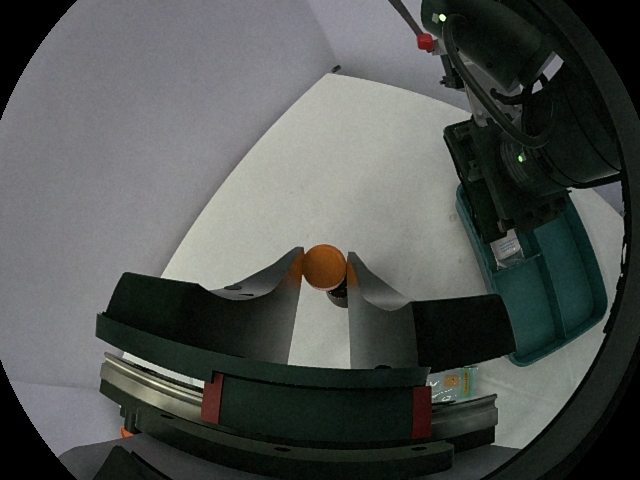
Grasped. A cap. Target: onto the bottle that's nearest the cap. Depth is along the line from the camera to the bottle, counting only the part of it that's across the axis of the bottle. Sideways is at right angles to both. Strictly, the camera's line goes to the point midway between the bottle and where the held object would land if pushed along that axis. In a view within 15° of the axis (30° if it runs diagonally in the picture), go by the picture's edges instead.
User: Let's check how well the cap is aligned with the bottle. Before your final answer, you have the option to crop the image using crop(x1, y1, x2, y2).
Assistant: crop(280, 210, 380, 310)
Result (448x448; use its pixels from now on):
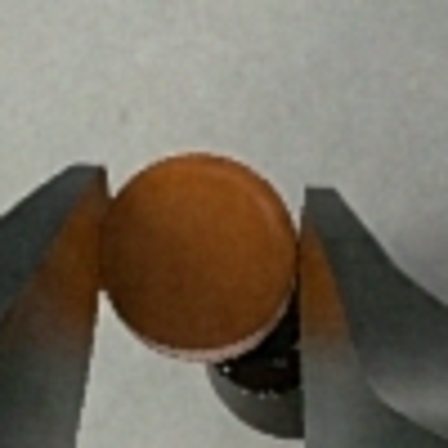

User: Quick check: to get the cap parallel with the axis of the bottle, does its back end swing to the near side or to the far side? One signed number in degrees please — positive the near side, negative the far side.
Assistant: -19

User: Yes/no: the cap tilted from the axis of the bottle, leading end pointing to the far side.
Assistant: Yes

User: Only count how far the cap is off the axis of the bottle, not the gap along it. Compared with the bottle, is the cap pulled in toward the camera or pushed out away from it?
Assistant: Pulled in

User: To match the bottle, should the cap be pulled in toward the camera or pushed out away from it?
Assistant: Pushed out
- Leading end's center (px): (200, 267)
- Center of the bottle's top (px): (245, 305)
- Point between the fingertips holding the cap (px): (200, 160)
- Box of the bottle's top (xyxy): [184, 240, 309, 371]
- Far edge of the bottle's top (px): (191, 277)
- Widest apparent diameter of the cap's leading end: 190 px
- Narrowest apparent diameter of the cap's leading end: 186 px
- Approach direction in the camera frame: [0.39, 0.31, 0.87]
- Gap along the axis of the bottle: 29.0 mm
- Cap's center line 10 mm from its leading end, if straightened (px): (174, 253)
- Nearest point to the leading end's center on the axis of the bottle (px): (183, 274)
